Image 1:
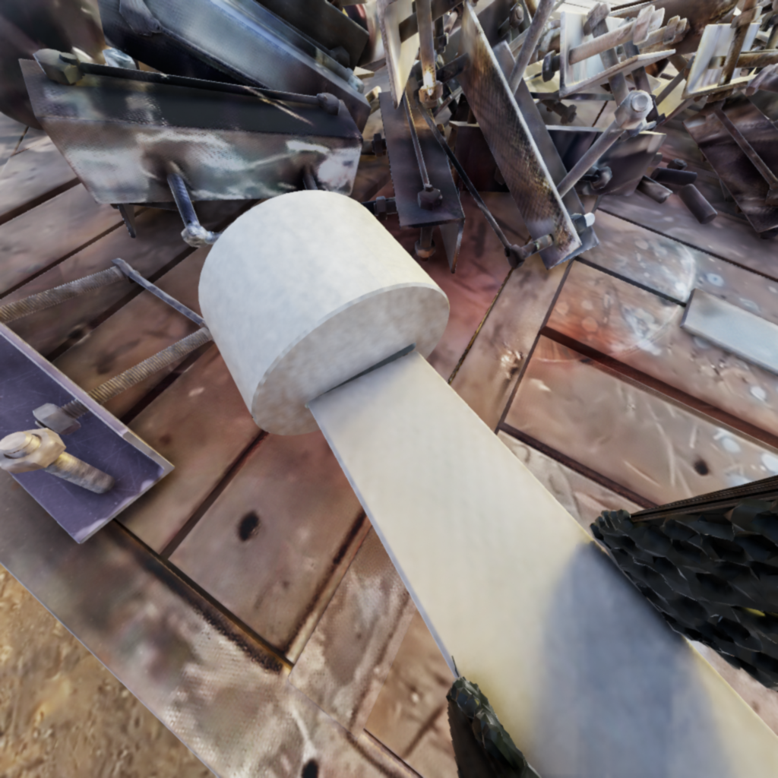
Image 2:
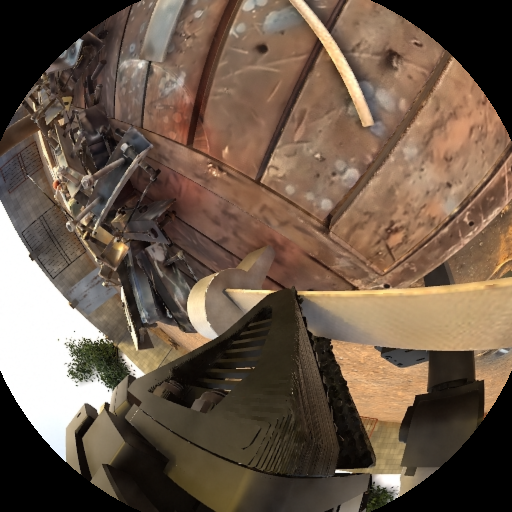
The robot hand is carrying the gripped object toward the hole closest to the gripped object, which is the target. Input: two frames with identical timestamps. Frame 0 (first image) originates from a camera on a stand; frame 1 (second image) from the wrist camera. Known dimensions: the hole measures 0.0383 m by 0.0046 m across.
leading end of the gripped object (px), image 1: (366, 376)
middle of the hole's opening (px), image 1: (364, 374)
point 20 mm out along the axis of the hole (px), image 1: (402, 429)
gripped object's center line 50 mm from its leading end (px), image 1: (486, 540)
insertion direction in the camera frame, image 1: [-0.55, -0.78, 0.30]
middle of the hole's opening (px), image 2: (238, 305)
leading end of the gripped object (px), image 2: (239, 305)
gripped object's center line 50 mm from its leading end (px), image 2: (280, 312)
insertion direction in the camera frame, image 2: [-0.65, 0.27, 0.71]
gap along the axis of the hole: 1.2 mm
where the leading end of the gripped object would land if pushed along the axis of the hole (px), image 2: (238, 305)
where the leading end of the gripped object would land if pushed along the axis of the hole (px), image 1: (363, 373)
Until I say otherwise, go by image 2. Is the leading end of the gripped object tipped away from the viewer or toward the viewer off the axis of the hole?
away
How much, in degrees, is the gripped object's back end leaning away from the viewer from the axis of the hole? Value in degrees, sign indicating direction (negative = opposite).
-7.2
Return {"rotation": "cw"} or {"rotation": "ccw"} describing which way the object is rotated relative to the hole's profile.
{"rotation": "cw"}
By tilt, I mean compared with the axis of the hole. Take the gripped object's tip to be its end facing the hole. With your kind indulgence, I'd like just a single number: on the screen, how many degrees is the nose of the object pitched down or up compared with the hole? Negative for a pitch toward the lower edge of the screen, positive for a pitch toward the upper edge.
+8.7°
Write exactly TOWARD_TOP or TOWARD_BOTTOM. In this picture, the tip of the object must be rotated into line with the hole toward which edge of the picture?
TOWARD_BOTTOM
